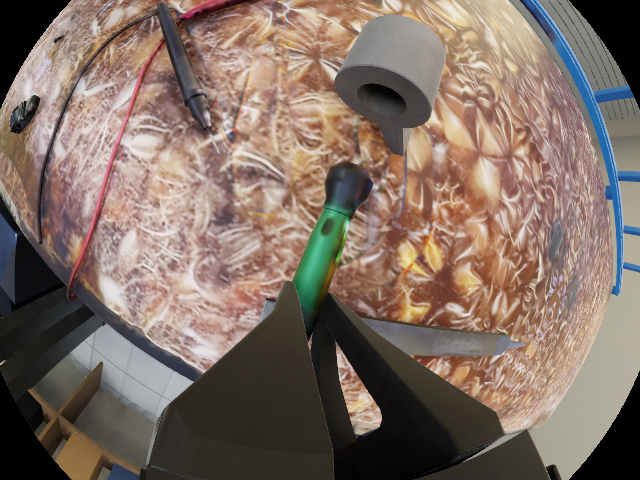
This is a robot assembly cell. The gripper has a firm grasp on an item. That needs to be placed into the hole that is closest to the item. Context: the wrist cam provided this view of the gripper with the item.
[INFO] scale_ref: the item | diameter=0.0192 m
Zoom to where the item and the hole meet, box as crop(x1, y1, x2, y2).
crop(150, 0, 450, 300)
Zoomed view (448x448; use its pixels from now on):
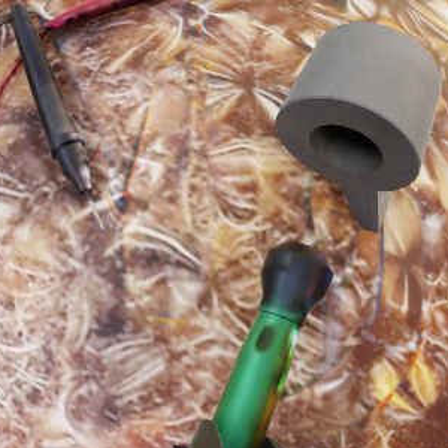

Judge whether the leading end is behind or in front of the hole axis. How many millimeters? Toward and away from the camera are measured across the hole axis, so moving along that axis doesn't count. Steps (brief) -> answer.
Leading end at (304, 252), hole at (345, 150)
Gap along the axis ≈ 32.8 mm
Pushed straight in, it lands at (343, 158)
Its miss has a component of 8.8 px away from the viewer
Scale that way ≈ 1.76 px/mm
Offset = 8.8 / 1.76 = 5.0 mm
Answer: behind, 5.0 mm

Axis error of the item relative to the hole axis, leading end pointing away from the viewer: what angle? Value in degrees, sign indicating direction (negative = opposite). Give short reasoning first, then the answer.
If it were straight, the item would be seen about 74° from end-on
It's seen about 73° from end-on
Its rear end leans 74 - 73 = 1° toward the viewer, so its leading end points away from the viewer
Answer: 1

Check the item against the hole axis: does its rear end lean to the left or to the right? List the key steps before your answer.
Leading end at (304, 252)
50 mm back along its center line: (240, 423)
If it were straight, that would be at (234, 420)
The difference has a component of 6.4 px to the right
At about 3.67 px/mm, that's 6.4 / 3.67 = 1.7 mm
Its rear end leans asin(1.7 / 50) = 2° that way, so its leading end points to the left
Answer: right
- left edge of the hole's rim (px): (309, 135)
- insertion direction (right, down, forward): [0.38, -0.92, -0.05]
